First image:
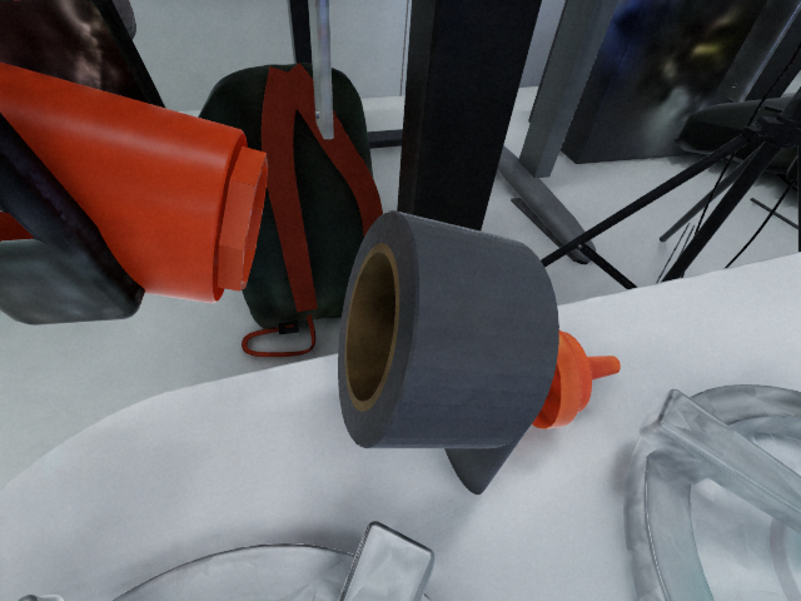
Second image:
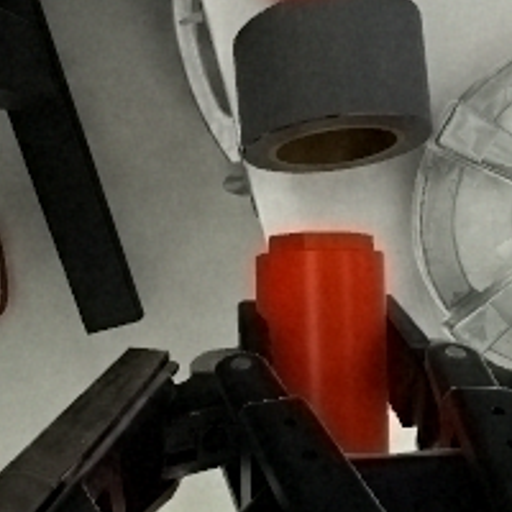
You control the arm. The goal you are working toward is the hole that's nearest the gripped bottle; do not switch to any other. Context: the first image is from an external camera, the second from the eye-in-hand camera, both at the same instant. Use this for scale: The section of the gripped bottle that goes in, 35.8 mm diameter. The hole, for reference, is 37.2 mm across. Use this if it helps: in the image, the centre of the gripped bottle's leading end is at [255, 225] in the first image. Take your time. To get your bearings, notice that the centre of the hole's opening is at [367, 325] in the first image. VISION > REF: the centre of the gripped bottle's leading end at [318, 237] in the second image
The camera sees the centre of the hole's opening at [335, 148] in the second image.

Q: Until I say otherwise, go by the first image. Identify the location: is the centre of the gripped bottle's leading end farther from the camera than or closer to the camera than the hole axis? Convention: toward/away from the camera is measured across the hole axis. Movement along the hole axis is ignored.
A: Closer

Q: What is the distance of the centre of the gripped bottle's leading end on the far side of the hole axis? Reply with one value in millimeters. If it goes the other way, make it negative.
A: -5.2

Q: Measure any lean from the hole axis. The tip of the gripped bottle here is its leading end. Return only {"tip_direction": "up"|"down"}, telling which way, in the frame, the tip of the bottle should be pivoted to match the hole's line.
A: {"tip_direction": "up"}

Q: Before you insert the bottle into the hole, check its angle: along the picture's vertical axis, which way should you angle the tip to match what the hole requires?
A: Up
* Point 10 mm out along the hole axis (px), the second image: [338, 180]
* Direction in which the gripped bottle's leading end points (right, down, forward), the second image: [0.00, -1.00, 0.02]

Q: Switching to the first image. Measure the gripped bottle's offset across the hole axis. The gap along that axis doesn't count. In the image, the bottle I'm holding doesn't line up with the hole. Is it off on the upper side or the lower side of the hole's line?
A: upper
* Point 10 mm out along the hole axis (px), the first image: [328, 320]
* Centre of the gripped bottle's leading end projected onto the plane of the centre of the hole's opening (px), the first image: [385, 250]
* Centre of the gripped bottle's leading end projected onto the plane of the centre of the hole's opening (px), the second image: [309, 133]
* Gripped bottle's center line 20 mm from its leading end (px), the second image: [319, 309]
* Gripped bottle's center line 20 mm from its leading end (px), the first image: [148, 201]

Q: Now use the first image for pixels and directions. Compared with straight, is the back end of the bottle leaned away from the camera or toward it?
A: Away from the camera

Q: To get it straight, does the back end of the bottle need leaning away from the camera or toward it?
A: Toward the camera
